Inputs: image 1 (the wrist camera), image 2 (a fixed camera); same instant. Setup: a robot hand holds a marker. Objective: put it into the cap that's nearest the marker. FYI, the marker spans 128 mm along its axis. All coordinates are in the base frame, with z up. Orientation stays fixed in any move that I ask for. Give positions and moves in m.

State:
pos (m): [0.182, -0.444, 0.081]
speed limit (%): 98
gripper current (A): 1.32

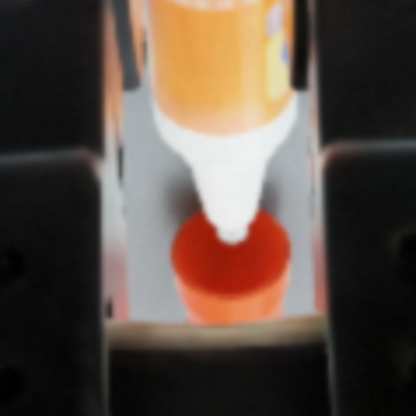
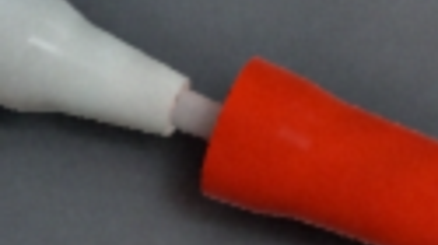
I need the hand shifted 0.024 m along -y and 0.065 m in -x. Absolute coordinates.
[0.117, -0.468, 0.081]
